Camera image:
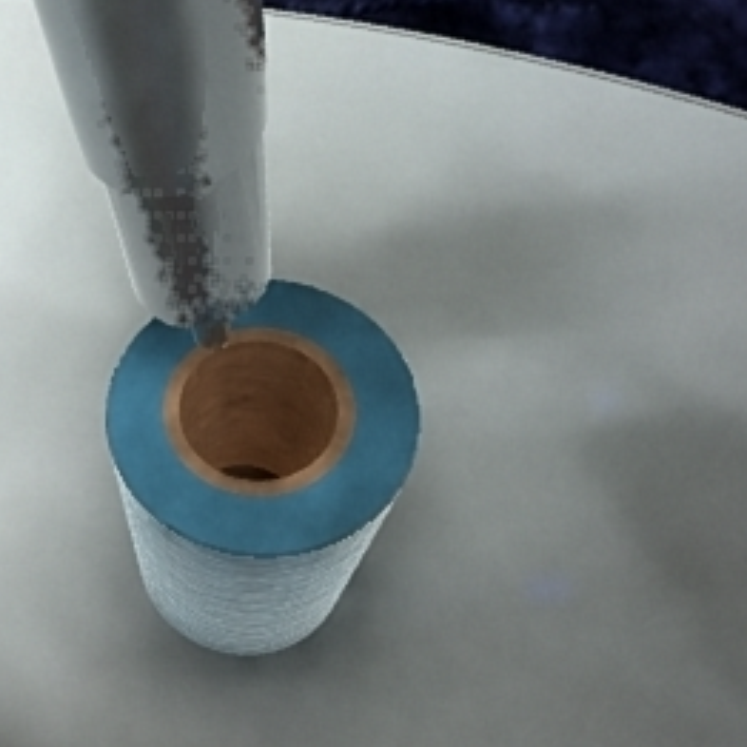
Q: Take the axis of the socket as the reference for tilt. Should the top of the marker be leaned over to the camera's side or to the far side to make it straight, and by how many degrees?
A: To the camera's side, 2 degrees.
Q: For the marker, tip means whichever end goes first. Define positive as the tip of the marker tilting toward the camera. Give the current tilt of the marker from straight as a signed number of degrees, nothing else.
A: 2
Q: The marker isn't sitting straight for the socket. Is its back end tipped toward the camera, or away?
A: Away
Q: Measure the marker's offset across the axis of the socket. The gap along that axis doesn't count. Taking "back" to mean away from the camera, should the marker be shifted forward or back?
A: forward
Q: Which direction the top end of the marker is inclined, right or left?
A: It is inclined to the left.
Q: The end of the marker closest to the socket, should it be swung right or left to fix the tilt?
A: It should be swung left.
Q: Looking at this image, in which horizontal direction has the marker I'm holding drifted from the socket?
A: To the left.
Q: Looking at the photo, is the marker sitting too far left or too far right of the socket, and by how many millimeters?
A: Too far left, 3.7 mm
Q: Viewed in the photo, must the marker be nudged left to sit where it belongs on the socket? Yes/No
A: No
